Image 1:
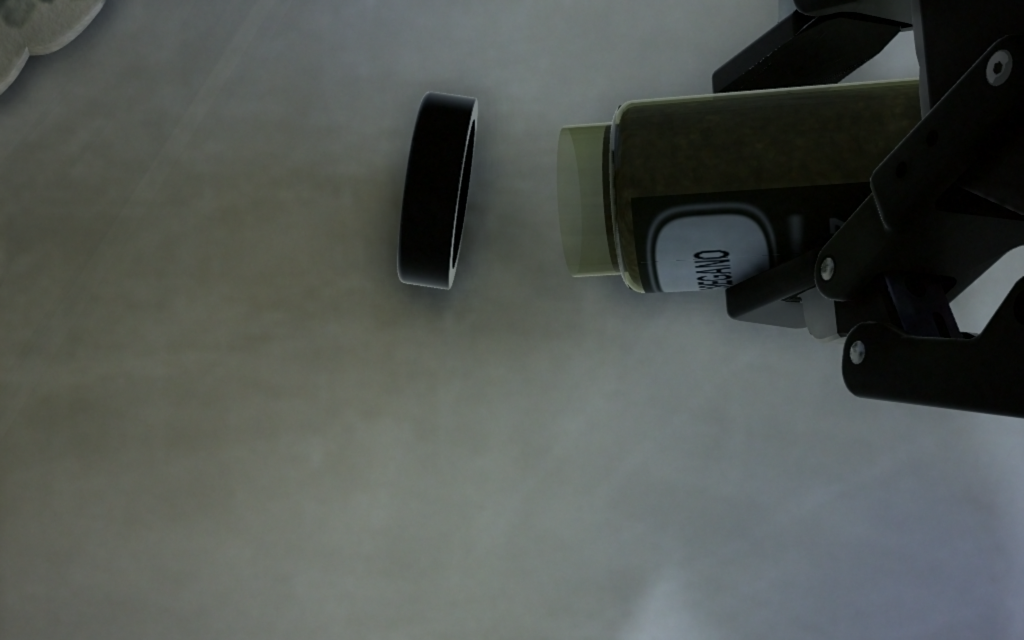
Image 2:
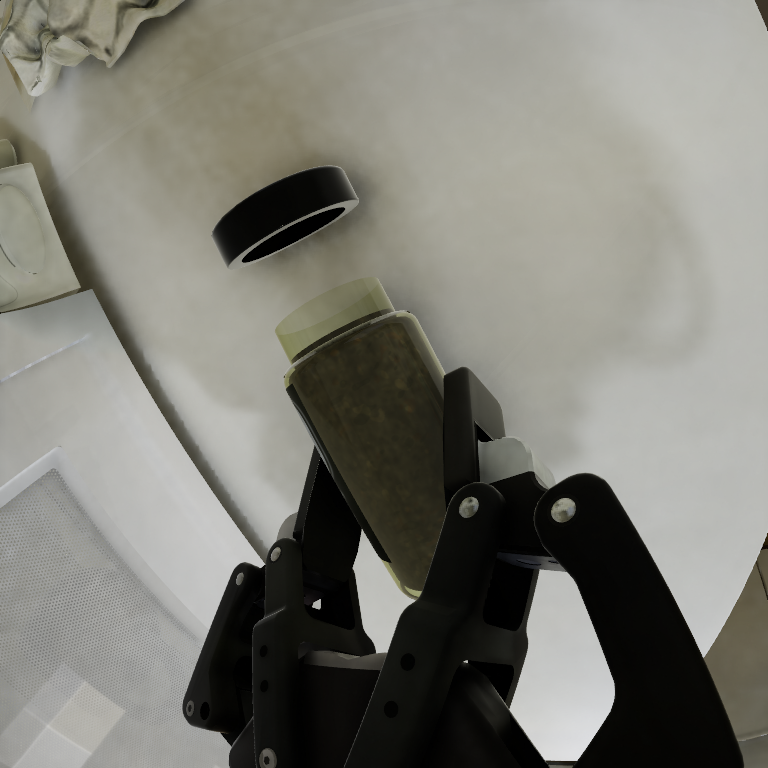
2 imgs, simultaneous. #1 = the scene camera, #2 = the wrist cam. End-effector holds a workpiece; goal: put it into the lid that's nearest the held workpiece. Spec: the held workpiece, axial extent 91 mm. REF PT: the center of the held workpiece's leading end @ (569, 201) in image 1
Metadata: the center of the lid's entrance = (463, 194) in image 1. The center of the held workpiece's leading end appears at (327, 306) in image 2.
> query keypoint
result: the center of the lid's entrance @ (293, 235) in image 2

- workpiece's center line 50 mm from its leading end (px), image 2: (404, 455)
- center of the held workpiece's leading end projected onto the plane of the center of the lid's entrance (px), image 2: (290, 235)
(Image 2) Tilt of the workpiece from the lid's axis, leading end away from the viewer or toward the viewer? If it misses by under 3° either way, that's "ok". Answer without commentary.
away
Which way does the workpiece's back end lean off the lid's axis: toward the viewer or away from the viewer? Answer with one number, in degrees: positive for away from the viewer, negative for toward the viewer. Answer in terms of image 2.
-15.5
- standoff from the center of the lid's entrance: 24.4 mm
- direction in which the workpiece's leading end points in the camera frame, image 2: [-0.46, -0.89, -0.03]
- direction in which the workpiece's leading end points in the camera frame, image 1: [-0.98, 0.05, 0.20]
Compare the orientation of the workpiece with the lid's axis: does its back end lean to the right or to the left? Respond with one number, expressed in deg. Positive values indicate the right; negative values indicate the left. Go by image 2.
-0.2
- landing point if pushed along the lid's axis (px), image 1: (464, 186)
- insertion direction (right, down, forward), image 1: [-0.99, -0.14, 0.01]
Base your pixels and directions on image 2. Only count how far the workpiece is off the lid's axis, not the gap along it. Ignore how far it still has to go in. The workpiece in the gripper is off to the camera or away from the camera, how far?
To the camera, 3.1 mm.
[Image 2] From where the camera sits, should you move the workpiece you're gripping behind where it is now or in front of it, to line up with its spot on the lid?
Behind
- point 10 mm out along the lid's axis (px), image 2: (308, 263)
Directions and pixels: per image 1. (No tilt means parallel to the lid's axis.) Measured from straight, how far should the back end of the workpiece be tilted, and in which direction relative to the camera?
10.0°, away from the camera
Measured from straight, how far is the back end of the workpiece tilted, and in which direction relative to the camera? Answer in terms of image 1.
10.0°, toward the camera
